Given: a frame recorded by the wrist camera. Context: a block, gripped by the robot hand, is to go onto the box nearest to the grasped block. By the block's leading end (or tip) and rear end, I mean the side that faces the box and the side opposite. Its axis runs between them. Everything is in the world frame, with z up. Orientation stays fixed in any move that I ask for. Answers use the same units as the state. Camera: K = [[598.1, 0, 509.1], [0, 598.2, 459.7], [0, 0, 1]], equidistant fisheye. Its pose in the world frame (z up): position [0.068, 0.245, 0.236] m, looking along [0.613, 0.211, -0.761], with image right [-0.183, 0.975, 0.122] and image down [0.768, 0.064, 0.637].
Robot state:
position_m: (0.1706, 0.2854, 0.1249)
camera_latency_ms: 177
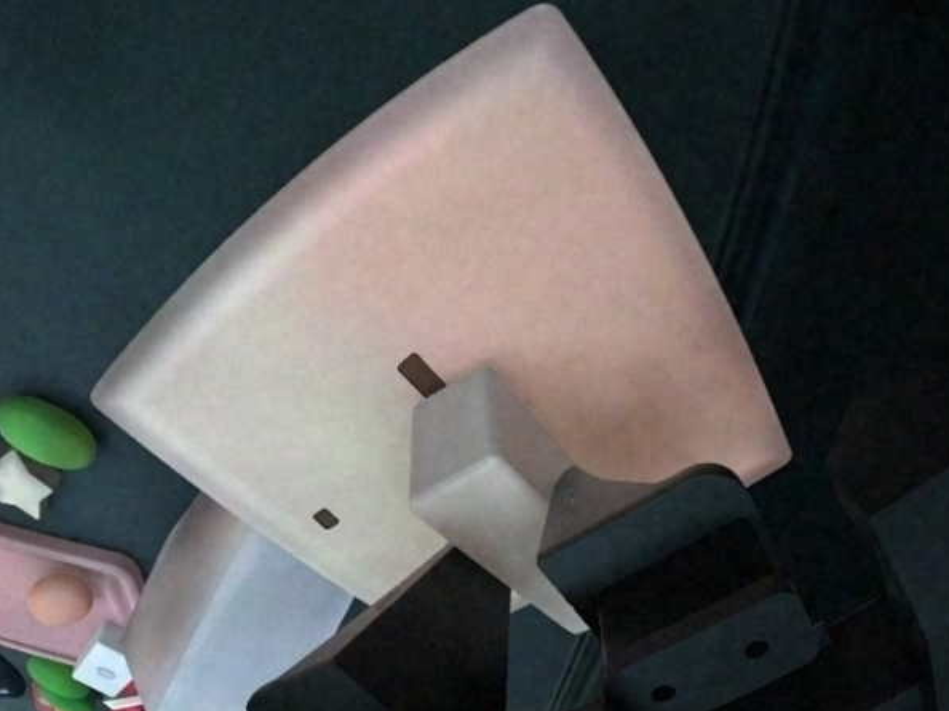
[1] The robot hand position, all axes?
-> (0.1706, 0.2854, 0.1249)

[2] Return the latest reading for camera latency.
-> 177 ms

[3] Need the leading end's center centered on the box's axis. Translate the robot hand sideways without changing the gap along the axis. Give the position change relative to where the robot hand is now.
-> (-0.0077, -0.0165, 0.0000)
